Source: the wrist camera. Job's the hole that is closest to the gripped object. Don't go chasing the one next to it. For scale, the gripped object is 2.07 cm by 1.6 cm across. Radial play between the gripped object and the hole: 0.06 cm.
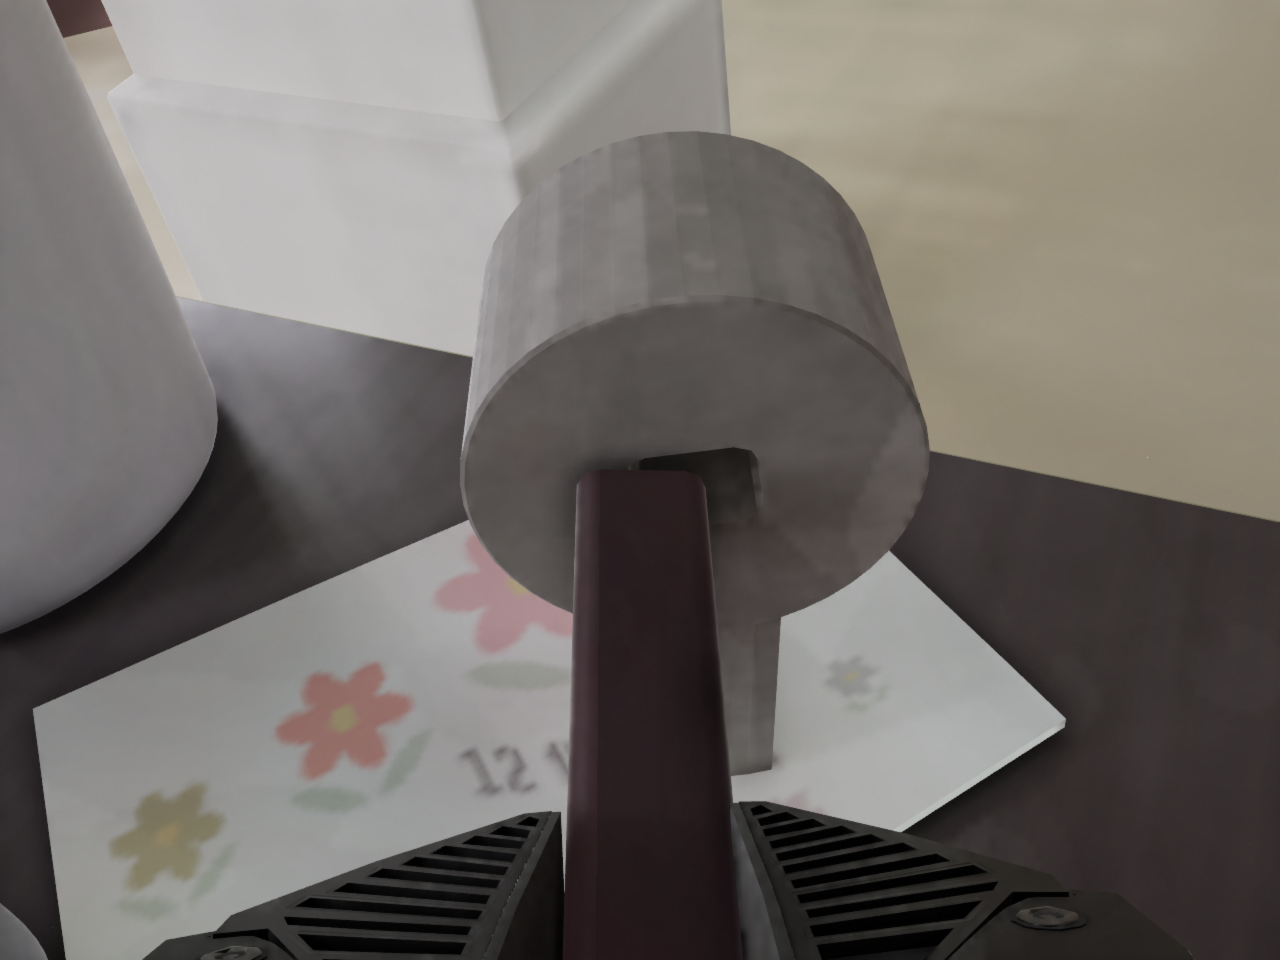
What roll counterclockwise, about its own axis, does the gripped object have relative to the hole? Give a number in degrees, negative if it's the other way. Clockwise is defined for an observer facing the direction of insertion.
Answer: -11
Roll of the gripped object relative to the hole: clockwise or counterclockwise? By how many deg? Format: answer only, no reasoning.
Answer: Clockwise, 11 degrees
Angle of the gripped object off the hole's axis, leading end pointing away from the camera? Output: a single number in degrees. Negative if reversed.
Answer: 1
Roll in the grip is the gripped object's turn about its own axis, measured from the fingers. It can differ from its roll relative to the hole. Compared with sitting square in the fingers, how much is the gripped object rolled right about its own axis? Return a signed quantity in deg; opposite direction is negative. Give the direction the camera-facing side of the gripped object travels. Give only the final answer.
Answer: 5
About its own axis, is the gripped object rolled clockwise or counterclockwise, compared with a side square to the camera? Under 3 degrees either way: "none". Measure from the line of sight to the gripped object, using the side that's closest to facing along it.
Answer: Clockwise
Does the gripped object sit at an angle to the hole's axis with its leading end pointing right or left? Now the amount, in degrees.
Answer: Right, 1 degree
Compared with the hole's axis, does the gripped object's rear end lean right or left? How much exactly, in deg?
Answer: Left, 1 degree
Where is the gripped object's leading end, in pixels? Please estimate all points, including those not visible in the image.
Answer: (639, 505)
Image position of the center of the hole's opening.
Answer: (694, 490)
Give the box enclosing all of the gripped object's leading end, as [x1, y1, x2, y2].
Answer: [576, 469, 705, 540]
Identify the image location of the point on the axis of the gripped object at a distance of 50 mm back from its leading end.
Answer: (647, 774)
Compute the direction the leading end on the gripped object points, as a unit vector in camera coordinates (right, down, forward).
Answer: [-0.02, -0.69, 0.72]
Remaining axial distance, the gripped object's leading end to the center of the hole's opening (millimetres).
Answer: 2.5 mm
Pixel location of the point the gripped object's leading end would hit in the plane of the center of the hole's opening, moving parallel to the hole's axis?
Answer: (639, 494)
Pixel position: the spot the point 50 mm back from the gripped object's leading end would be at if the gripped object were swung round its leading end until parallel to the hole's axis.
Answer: (651, 776)
